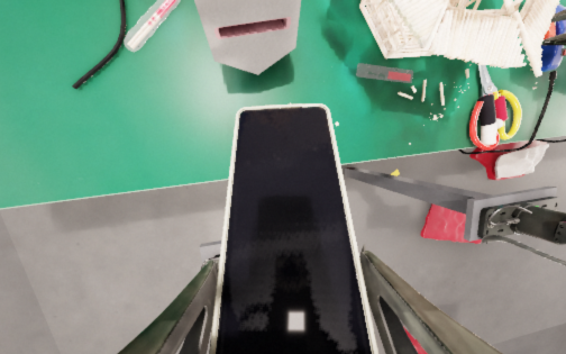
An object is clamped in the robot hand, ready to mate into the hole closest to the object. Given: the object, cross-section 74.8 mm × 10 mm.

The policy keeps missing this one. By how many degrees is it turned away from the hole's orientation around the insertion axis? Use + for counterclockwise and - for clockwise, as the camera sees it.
3°
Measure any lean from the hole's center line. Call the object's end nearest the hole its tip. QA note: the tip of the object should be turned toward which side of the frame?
Left
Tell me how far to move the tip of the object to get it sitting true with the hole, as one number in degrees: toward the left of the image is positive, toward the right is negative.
11°
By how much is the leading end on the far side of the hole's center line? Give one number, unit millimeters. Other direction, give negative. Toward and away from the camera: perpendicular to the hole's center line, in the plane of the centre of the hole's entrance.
-13.3
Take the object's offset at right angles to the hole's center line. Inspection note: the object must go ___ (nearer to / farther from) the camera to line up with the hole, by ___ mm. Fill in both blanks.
Farther from, 13.3 mm
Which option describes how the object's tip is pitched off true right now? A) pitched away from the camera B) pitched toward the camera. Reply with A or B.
A
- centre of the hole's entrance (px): (253,28)
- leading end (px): (282,108)
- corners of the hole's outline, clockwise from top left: (217,27), (287,17), (286,28), (220,38)
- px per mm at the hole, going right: 0.9
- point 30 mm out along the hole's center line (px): (259,47)
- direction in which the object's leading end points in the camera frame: [-0.02, -0.90, 0.44]
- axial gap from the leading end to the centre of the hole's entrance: 121.0 mm
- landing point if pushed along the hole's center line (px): (251,13)
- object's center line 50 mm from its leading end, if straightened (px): (299,162)
